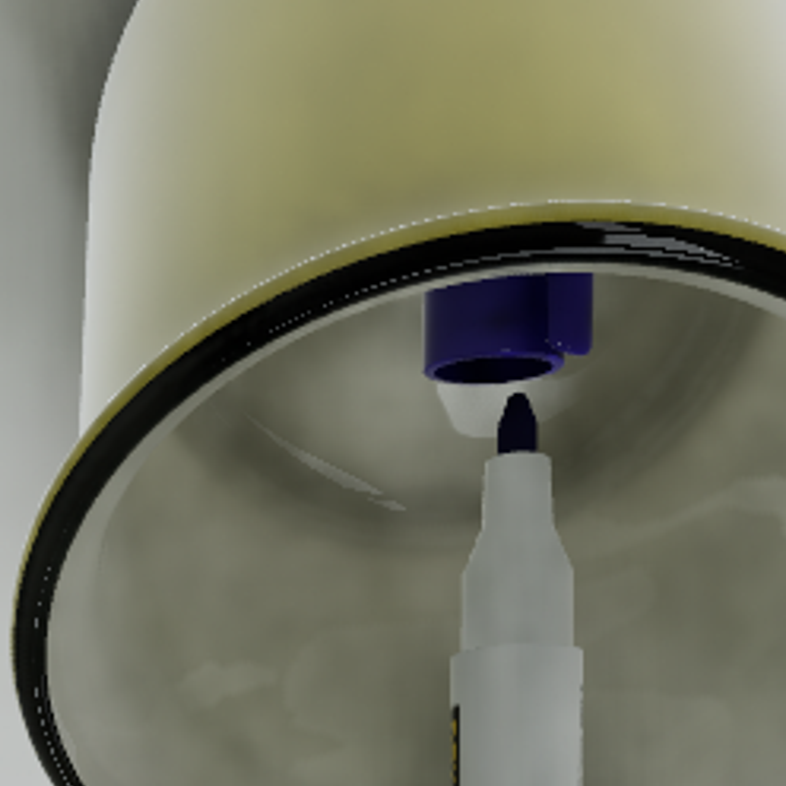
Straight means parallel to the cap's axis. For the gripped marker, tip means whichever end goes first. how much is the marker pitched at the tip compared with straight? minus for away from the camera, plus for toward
-9°
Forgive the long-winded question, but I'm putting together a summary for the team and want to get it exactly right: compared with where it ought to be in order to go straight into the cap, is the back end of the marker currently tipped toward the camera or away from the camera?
Toward
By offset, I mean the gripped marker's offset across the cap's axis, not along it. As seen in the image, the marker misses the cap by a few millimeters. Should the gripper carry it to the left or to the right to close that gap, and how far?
To the left, 3 mm
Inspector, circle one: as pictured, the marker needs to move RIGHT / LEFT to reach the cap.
Left
